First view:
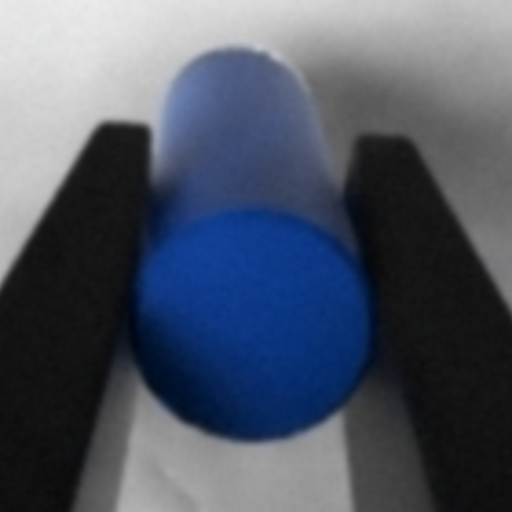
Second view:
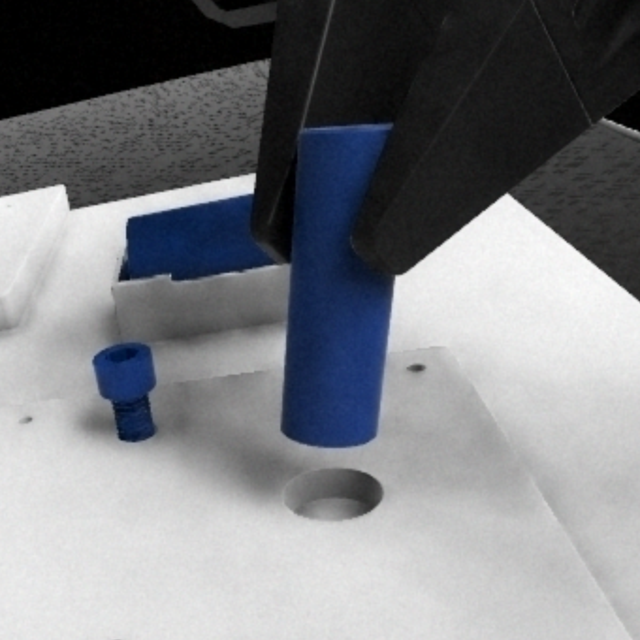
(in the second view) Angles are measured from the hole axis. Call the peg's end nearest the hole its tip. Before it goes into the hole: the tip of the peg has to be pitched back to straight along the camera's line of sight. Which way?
Away from the lens
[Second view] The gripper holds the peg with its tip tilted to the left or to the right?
The tip is tilted to the left.
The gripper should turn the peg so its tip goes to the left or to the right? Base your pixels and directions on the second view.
So the tip goes to the right.
